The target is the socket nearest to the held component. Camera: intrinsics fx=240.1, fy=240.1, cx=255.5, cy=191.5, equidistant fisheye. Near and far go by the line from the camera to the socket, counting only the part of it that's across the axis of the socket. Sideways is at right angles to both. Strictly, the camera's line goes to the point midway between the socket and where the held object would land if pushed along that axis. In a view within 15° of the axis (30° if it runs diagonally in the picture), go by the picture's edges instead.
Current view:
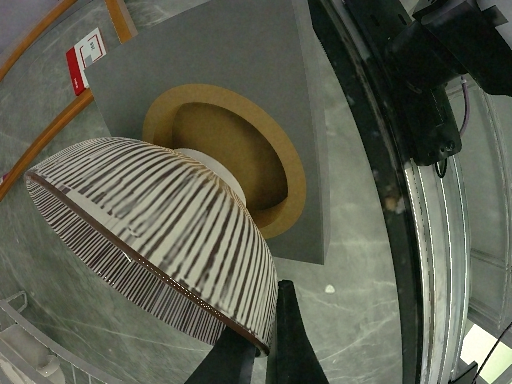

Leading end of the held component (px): (201, 189)
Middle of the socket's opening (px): (212, 176)
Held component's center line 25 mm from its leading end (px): (173, 226)
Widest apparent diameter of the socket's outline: 153 px
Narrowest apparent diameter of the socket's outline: 104 px
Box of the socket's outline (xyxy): [153, 102, 287, 230]
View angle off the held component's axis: 55°
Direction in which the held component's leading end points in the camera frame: [0.37, -0.66, 0.66]
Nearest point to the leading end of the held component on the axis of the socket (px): (207, 182)
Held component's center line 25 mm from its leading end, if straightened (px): (172, 224)
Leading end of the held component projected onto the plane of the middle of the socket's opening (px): (206, 183)

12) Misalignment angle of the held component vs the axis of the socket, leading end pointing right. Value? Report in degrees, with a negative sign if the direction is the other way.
-2

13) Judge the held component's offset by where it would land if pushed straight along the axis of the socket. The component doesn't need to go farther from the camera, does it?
No, it doesn't.

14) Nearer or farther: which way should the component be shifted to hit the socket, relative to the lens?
Nearer

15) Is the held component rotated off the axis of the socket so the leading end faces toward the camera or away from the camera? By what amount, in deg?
Toward, 1°
